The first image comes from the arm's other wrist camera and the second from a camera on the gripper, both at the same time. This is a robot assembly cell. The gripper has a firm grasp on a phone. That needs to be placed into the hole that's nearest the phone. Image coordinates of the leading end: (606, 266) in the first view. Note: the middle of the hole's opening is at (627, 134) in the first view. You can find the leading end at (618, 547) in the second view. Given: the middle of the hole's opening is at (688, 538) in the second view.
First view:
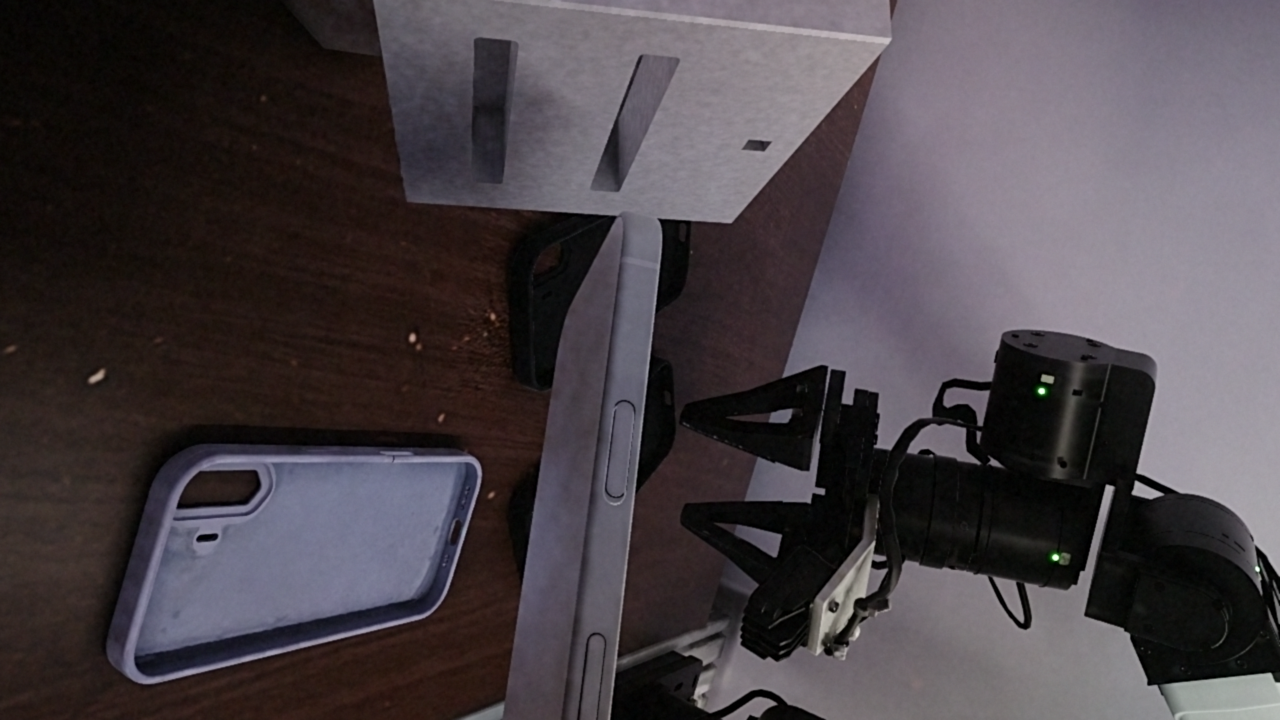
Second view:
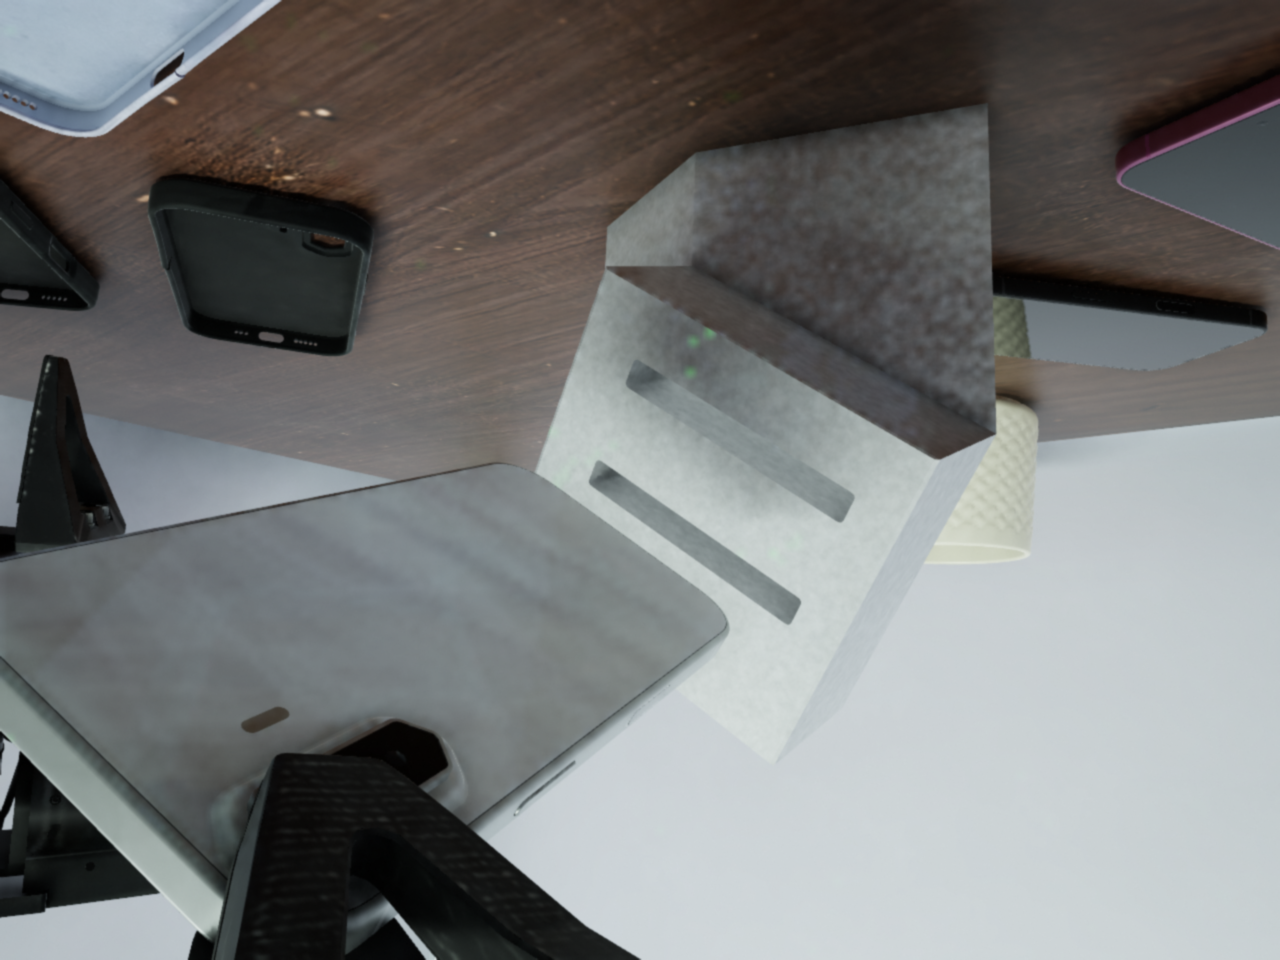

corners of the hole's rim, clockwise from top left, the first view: (639, 53), (681, 57), (619, 192), (588, 190)
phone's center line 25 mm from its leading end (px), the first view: (593, 366)
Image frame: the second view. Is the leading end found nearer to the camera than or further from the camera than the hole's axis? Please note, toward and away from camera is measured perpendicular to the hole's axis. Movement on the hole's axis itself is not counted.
nearer
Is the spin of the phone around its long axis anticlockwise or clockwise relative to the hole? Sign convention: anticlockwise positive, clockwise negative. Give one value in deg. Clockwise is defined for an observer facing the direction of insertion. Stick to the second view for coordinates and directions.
-4
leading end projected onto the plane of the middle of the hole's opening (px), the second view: (689, 520)
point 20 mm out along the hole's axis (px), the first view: (627, 214)
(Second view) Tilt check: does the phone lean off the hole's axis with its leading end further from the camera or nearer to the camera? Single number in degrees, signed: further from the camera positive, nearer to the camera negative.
12
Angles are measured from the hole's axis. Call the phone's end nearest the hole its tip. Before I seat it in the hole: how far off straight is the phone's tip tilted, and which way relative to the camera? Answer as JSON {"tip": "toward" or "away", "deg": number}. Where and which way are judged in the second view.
{"tip": "away", "deg": 12}
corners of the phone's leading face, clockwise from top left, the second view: (536, 470), (721, 602), (705, 628), (523, 495)
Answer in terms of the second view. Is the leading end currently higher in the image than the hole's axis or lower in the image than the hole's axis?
higher
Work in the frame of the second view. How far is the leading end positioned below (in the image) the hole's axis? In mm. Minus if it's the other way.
-4.5
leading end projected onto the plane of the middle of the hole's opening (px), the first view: (607, 136)
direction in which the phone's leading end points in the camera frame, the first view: [0.11, -0.93, 0.35]
